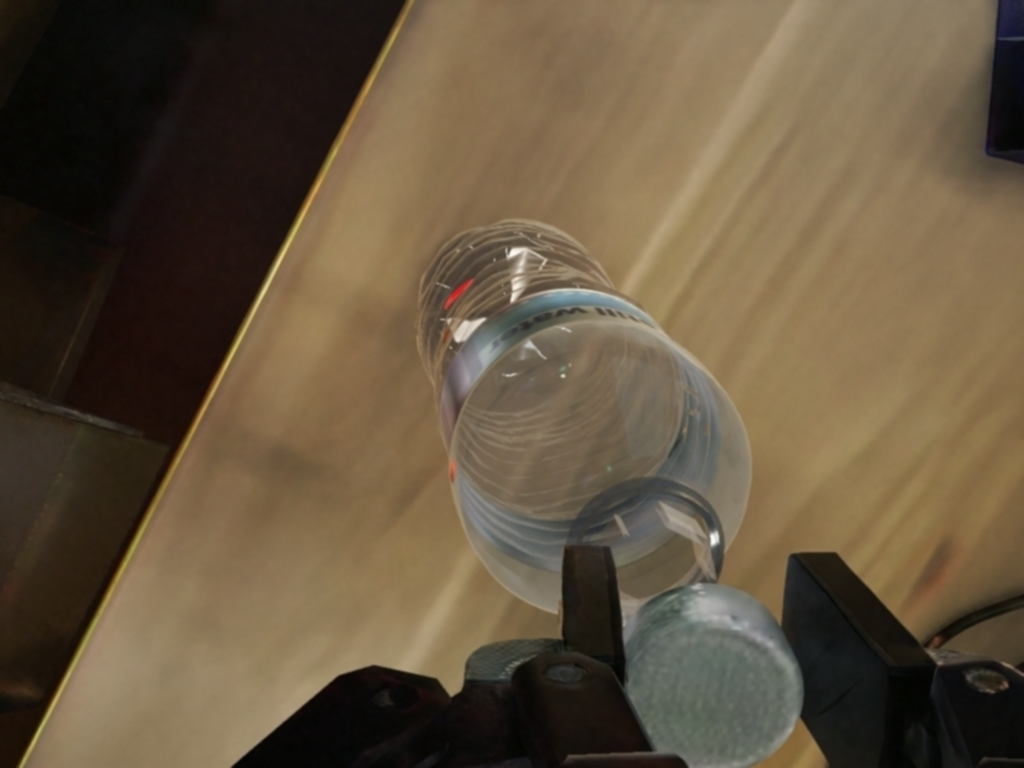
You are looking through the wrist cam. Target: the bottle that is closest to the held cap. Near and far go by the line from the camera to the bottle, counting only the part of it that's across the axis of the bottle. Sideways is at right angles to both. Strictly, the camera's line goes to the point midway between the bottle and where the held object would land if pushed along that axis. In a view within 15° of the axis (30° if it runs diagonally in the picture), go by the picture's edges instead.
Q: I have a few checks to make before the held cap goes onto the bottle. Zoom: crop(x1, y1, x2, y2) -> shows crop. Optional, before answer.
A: crop(500, 358, 910, 768)
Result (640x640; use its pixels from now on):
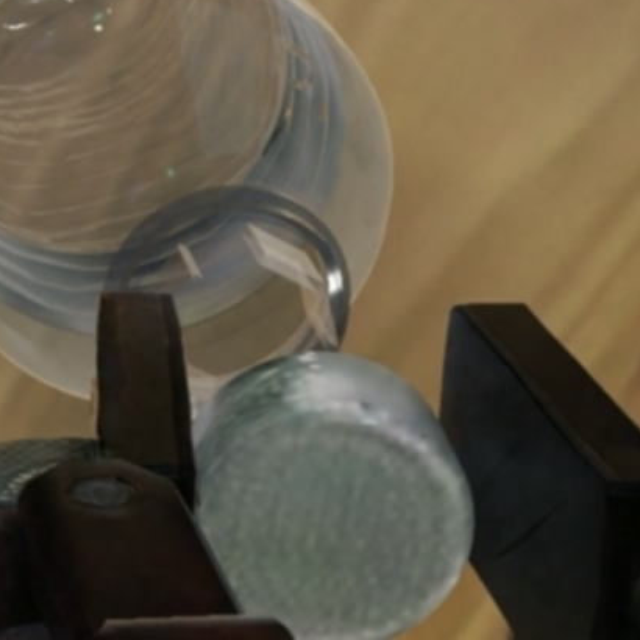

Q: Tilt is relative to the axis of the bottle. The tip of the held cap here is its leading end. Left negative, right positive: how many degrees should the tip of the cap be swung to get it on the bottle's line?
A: -6°

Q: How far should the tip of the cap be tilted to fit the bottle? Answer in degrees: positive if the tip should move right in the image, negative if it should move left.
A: -6°

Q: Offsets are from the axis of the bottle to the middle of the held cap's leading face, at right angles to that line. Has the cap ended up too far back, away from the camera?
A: No

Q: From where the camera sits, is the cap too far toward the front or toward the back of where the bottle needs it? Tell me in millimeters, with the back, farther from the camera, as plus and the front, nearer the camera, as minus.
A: -3 mm

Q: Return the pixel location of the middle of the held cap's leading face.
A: [312, 473]

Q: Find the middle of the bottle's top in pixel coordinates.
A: [246, 340]

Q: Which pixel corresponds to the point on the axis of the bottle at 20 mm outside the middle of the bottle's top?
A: [296, 436]

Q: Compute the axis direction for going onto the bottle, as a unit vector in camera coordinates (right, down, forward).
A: [-0.13, -0.32, 0.94]

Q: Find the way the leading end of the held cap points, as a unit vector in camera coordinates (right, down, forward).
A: [-0.03, -0.35, 0.94]

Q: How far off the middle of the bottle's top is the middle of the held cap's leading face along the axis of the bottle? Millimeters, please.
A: 30 mm

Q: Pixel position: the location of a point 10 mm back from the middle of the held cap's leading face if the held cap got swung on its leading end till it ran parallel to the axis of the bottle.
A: [344, 535]

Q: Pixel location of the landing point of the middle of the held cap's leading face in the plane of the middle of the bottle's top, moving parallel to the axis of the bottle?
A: [233, 320]
